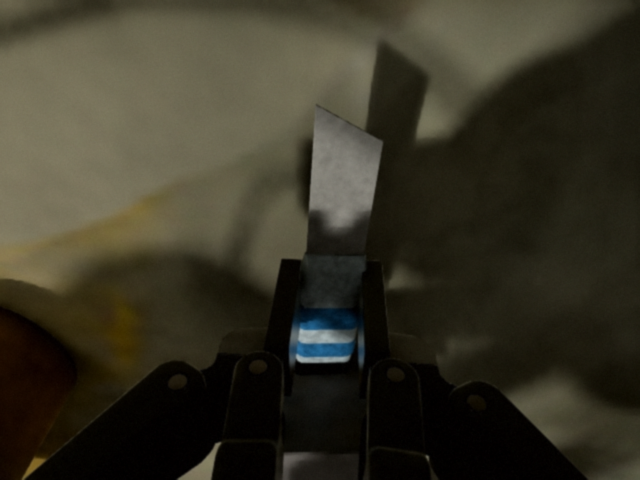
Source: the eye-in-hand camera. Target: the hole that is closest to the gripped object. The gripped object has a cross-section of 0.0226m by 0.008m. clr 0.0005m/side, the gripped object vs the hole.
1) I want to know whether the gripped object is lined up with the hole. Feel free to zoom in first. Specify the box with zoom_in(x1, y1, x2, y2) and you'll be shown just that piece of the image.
zoom_in(130, 170, 400, 440)
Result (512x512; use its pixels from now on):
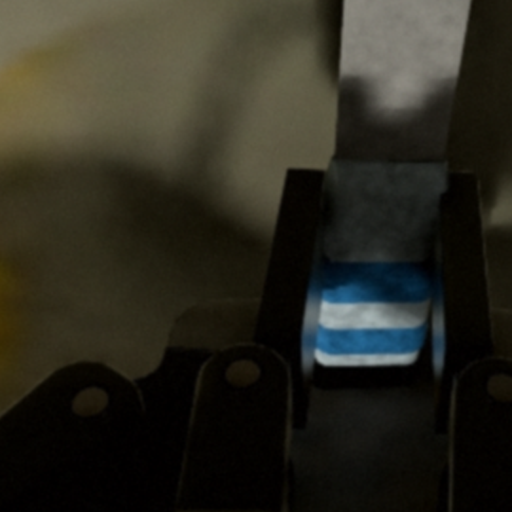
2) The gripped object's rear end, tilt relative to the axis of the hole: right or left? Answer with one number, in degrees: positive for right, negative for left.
10
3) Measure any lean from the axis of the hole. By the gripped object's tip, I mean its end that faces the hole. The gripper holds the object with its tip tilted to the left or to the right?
The tip is tilted to the left.
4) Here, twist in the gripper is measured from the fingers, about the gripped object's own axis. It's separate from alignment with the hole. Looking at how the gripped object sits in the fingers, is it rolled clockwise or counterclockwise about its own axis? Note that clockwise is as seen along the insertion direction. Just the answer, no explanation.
counterclockwise
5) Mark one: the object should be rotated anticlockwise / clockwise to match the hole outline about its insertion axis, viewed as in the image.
clockwise
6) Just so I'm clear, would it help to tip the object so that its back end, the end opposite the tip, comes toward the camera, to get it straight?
No
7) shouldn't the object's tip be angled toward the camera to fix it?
yes
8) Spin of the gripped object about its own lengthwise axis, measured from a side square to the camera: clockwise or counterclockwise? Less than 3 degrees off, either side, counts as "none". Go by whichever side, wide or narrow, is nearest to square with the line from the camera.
counterclockwise
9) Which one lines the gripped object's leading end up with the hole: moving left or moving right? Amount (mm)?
0 mm
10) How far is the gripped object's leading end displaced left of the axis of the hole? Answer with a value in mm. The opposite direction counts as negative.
0
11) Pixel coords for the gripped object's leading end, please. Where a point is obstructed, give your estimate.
(366, 357)
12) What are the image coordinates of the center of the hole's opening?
(365, 369)
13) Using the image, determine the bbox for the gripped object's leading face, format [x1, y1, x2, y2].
[317, 345, 413, 370]
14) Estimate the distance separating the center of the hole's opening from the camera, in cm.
17.6 cm
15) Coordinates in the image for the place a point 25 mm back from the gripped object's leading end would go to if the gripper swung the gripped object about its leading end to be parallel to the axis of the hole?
(352, 272)
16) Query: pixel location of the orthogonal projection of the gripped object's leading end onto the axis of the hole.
(363, 356)
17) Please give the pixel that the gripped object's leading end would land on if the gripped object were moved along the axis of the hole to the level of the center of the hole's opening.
(368, 371)
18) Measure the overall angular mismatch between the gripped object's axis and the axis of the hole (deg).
10
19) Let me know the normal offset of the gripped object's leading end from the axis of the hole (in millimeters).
1
